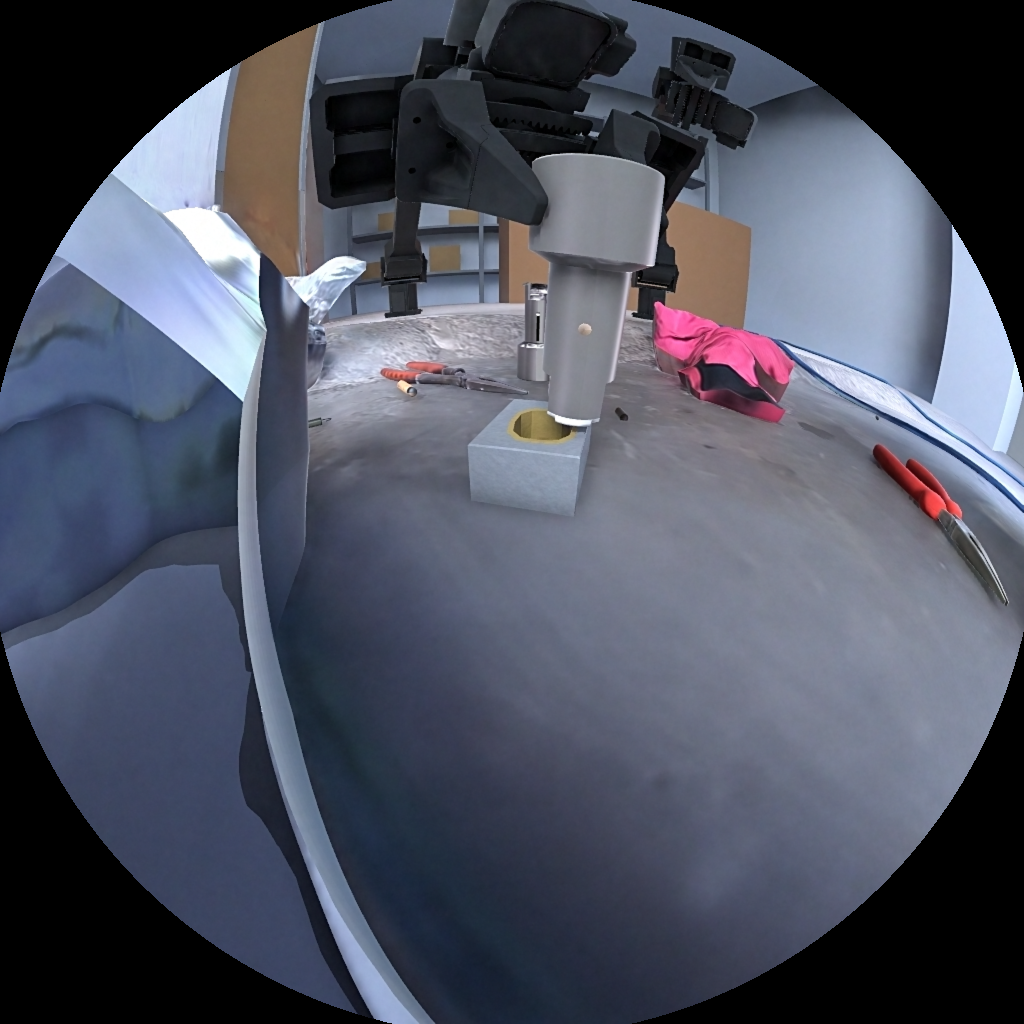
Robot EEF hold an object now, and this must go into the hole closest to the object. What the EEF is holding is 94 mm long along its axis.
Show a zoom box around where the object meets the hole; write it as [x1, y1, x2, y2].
[370, 110, 800, 540]
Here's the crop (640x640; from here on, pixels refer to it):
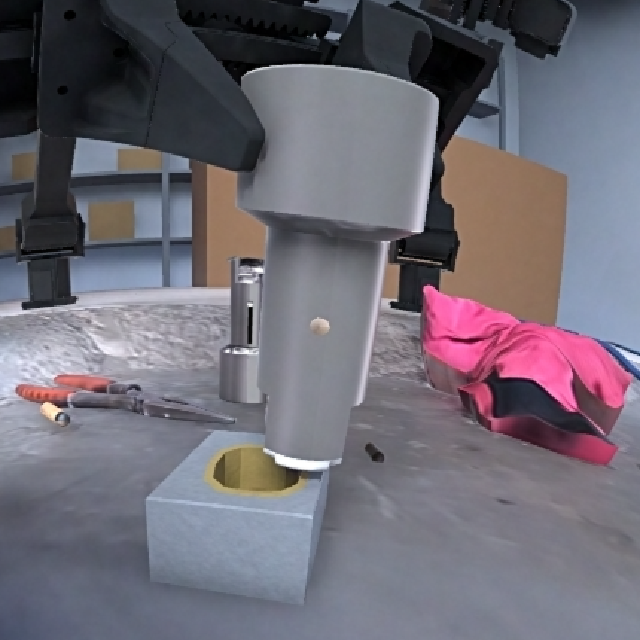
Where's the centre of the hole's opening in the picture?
[258, 466]
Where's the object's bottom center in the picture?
[303, 444]
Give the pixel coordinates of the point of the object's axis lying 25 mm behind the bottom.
[314, 358]
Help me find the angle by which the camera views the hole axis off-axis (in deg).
71
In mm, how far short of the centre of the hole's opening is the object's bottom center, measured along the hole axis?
5 mm
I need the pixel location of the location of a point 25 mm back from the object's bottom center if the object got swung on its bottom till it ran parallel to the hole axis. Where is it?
[308, 354]
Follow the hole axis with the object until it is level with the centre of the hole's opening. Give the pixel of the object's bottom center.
[302, 462]
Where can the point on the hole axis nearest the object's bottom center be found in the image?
[259, 448]
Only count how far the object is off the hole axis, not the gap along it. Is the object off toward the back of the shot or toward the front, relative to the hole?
Toward the back
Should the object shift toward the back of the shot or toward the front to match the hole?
Toward the front
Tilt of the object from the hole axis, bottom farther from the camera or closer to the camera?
Farther
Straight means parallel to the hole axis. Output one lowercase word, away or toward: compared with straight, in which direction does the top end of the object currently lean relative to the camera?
toward
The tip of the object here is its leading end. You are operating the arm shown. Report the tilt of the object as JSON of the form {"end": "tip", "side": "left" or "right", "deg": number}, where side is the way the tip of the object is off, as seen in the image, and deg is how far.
{"end": "tip", "side": "left", "deg": 3}
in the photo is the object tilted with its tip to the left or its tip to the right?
left
